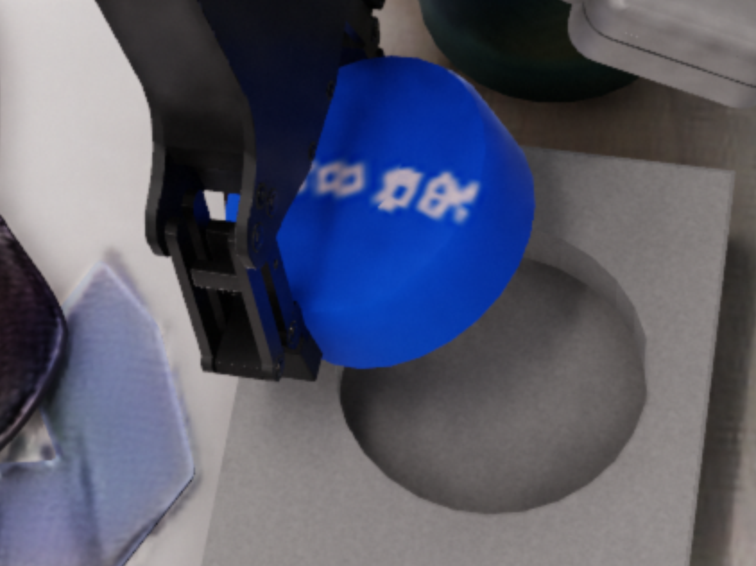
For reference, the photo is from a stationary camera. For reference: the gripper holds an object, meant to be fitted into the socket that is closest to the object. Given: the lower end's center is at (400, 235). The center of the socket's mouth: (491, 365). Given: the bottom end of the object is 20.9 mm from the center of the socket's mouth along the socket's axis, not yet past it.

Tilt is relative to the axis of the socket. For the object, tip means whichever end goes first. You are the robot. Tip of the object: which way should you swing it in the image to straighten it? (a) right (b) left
b

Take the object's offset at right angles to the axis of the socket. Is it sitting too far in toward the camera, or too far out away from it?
Too far out away from it

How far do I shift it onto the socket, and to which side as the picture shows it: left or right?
20.3 mm to the right

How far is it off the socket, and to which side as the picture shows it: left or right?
20.3 mm to the left

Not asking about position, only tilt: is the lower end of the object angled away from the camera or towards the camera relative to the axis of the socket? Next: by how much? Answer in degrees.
Towards, 8 degrees
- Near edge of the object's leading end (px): (400, 365)
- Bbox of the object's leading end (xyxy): [270, 106, 535, 369]
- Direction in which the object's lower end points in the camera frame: [0.47, 0.51, 0.72]
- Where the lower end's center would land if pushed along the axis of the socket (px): (403, 271)
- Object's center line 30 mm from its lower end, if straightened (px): (394, 179)
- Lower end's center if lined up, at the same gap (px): (490, 330)
